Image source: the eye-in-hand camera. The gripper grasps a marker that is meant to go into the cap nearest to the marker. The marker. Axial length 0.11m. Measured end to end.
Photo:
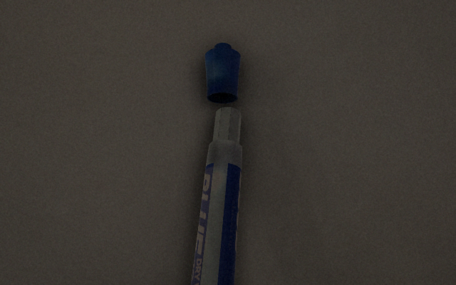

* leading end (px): (228, 113)
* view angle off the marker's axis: 59°
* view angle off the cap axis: 68°
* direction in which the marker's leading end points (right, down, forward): [0.08, -0.89, 0.45]
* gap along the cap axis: 8.1 mm
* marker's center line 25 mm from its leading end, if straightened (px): (228, 162)
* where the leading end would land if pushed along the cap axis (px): (228, 98)
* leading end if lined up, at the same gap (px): (222, 113)
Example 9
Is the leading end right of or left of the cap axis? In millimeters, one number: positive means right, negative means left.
3.4
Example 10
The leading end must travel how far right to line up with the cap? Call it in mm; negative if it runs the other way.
-3.4
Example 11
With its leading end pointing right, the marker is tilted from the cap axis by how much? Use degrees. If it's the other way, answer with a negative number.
4
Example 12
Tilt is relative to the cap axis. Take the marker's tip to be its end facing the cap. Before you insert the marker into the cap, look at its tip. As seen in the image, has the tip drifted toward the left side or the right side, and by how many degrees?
The right side, 4 degrees
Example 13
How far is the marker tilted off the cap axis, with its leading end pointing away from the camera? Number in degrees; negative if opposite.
12
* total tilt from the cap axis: 13°
